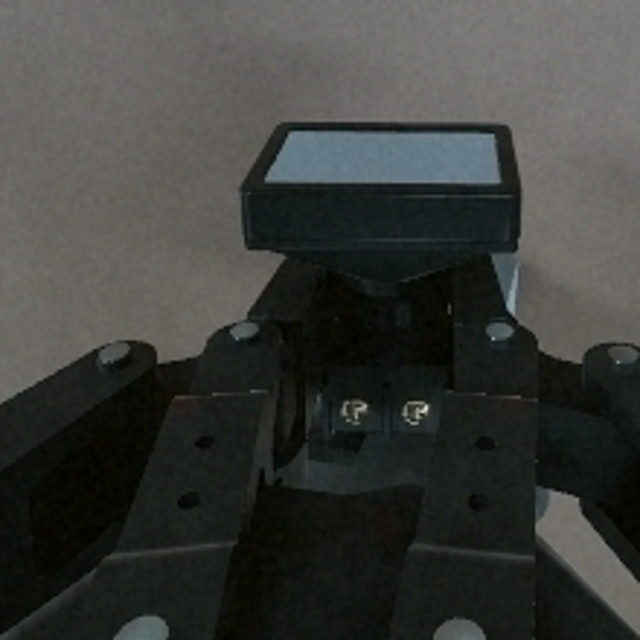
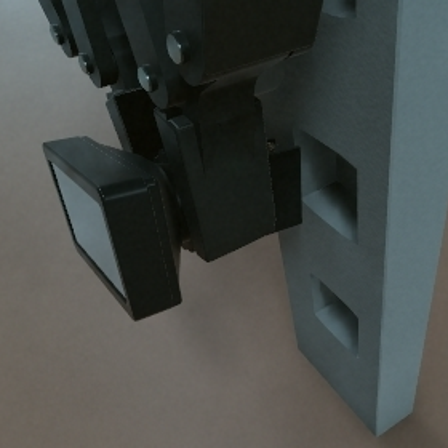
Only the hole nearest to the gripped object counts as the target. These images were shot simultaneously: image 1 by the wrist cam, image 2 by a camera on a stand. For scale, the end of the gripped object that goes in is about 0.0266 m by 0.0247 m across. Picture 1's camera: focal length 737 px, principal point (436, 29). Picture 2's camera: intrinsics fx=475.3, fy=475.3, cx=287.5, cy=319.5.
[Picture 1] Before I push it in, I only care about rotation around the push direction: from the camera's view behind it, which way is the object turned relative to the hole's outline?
Counterclockwise
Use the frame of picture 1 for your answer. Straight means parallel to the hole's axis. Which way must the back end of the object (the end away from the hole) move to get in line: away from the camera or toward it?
Away from the camera
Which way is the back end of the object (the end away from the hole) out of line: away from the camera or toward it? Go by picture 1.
Toward it
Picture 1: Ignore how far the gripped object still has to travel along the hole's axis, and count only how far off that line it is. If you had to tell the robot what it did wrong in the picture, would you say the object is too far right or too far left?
I'd say it's too far right.
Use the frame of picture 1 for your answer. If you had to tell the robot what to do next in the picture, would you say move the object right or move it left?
I'd say move it left.
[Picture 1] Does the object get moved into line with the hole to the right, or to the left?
left
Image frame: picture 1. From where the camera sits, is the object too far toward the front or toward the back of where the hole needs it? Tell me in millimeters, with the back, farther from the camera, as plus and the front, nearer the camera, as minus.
-2.0 mm
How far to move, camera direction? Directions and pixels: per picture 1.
2.0 mm away from the camera.
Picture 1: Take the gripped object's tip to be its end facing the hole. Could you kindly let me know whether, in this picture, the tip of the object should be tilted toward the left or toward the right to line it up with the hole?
The tip should be tilted toward the left.
